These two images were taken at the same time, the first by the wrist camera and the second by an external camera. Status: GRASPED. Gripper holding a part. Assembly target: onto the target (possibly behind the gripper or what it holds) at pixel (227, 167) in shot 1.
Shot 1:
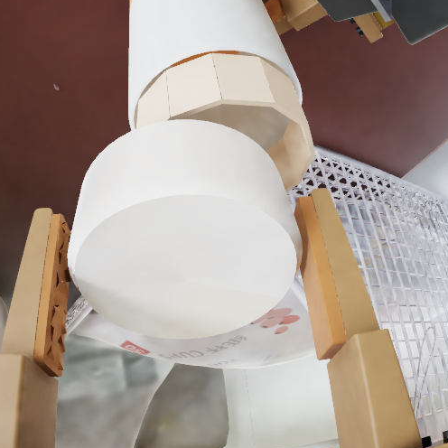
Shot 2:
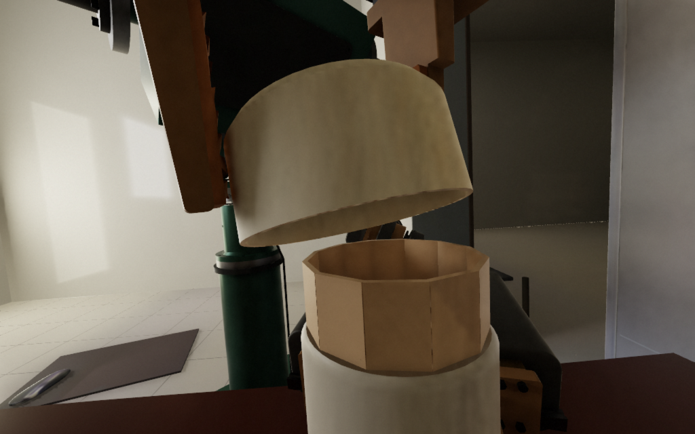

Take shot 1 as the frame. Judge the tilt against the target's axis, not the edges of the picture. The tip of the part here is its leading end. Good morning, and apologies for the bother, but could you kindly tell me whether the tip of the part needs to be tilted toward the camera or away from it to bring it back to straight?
Toward

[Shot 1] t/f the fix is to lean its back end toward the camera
false

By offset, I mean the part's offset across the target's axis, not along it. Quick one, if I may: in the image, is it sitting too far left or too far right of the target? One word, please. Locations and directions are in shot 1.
left

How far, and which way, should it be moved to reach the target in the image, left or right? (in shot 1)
12.9 mm right

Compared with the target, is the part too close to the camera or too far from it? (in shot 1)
Too far

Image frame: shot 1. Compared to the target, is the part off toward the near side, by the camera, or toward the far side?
Toward the far side, 1.8 mm.
